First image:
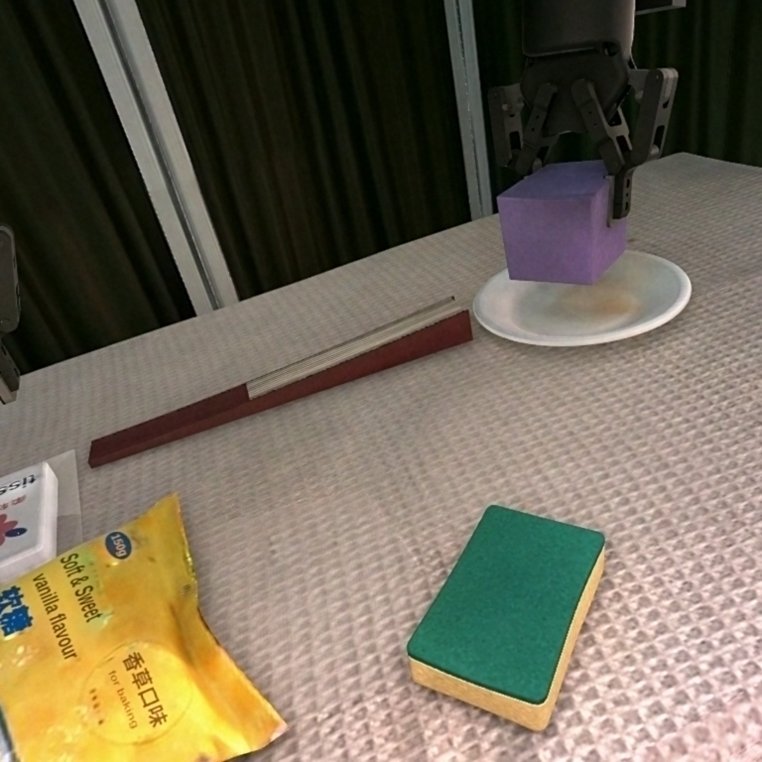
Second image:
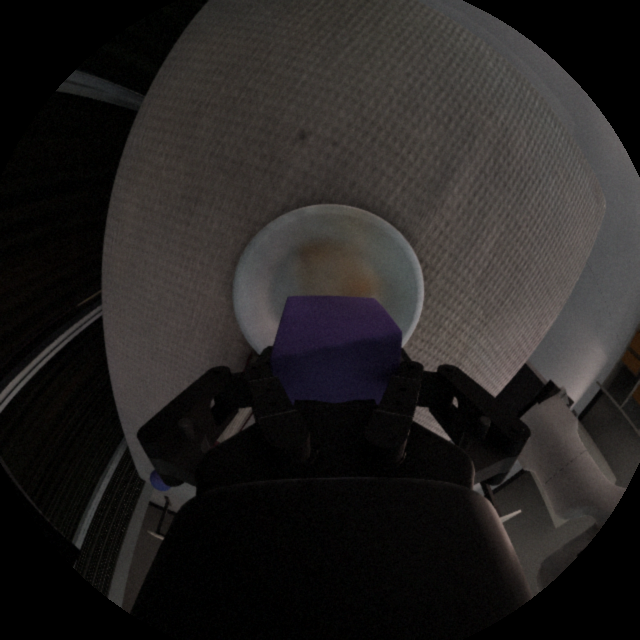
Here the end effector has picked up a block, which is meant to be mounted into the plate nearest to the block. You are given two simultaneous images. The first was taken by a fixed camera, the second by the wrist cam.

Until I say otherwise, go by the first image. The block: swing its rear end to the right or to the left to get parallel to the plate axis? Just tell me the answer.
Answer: Right

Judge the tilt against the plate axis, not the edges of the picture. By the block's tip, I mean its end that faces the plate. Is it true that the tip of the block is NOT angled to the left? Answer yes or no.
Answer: yes

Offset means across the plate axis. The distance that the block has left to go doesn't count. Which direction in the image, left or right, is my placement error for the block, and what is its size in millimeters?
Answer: Left, 3.4 mm

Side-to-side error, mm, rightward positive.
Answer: -3.4 mm

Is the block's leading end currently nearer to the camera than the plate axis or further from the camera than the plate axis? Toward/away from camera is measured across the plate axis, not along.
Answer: Nearer

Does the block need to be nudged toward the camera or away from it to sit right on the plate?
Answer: Away from it

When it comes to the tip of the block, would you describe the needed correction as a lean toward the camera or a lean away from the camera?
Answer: Toward

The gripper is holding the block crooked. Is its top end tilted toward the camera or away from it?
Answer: toward
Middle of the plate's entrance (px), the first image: (573, 291)
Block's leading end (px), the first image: (568, 265)
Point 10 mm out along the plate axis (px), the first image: (573, 280)
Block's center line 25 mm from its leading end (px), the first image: (565, 236)
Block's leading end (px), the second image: (329, 335)
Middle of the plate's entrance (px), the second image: (326, 307)
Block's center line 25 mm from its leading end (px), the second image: (330, 355)
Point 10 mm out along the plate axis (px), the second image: (326, 312)
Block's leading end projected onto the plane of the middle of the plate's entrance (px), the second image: (328, 317)
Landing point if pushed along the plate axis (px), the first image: (569, 296)
